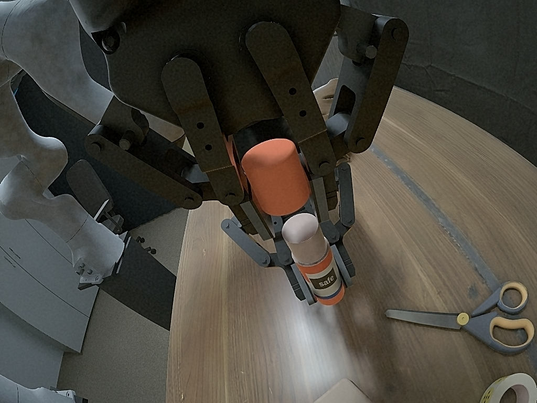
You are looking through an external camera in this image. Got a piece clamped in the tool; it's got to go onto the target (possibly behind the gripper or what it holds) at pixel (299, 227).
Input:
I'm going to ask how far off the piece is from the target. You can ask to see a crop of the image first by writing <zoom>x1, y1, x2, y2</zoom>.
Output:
<zoom>210, 140, 360, 290</zoom>
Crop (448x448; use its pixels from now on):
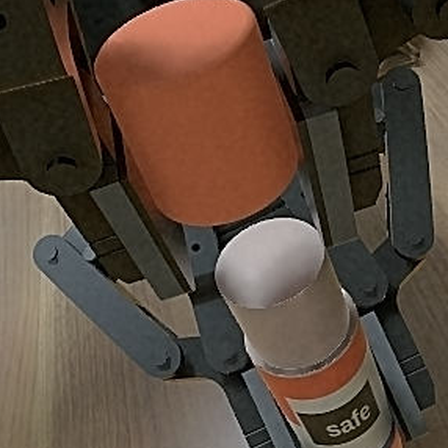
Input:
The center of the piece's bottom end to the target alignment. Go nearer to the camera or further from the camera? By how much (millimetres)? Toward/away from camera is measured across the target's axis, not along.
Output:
further, 2.2 mm
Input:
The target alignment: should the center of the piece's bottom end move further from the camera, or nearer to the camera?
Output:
further
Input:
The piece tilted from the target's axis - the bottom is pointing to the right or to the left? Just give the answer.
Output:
left
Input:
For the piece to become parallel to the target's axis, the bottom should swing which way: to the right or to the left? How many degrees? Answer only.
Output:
right, 4 degrees
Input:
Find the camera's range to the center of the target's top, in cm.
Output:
14.5 cm
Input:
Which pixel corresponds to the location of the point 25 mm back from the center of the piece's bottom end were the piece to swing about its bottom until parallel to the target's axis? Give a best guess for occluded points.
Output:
x=168, y=58
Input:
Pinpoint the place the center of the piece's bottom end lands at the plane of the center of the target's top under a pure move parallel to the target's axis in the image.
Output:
x=270, y=267
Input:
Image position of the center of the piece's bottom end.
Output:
x=223, y=170
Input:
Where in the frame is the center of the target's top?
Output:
x=268, y=260
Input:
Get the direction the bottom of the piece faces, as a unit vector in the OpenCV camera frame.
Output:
[0.32, 0.72, 0.62]
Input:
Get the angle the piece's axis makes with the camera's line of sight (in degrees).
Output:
51 degrees
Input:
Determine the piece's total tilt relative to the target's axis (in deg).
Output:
4 degrees
